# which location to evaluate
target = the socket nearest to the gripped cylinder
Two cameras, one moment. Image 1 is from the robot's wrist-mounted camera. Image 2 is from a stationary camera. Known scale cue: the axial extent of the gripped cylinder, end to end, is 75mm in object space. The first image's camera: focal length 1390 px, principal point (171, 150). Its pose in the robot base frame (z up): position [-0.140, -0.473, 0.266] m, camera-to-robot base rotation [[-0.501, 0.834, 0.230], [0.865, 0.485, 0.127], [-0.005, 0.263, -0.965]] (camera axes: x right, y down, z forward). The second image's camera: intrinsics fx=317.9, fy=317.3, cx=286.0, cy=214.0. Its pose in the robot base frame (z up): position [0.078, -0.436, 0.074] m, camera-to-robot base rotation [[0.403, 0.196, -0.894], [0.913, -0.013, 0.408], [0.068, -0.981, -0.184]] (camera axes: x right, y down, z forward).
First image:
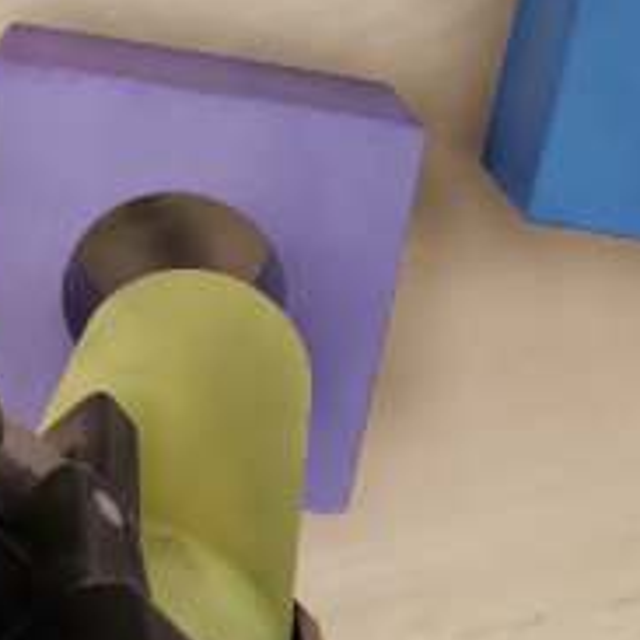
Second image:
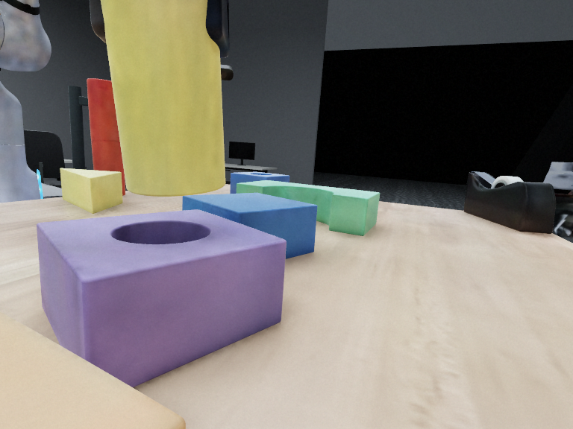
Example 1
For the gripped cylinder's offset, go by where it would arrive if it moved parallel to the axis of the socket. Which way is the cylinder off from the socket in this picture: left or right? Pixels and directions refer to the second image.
right
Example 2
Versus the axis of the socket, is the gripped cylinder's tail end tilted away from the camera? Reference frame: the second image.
no
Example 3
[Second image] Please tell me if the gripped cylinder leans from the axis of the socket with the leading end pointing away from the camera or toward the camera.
away
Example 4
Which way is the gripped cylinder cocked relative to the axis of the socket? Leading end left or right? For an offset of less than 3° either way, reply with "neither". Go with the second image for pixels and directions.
right
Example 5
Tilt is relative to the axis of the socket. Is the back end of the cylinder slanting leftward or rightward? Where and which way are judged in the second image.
It slants leftward.
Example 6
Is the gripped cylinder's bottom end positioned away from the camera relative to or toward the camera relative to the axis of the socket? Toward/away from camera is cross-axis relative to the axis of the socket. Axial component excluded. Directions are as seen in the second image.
toward
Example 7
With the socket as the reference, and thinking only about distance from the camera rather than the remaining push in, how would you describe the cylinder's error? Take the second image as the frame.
Closer to the camera than the target
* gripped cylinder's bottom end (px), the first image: (192, 377)
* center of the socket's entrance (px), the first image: (174, 299)
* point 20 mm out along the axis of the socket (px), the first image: (173, 344)
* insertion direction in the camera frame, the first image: [0.01, -0.26, 0.96]
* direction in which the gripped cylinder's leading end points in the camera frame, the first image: [0.13, -0.28, 0.95]
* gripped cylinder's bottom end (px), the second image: (178, 186)
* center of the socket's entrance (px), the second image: (163, 231)
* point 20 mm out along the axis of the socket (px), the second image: (163, 184)
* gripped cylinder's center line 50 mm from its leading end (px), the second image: (166, 51)
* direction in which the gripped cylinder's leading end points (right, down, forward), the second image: [-0.01, 0.96, 0.29]
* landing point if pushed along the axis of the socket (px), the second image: (178, 232)
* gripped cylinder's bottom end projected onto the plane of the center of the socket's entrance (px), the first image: (191, 330)
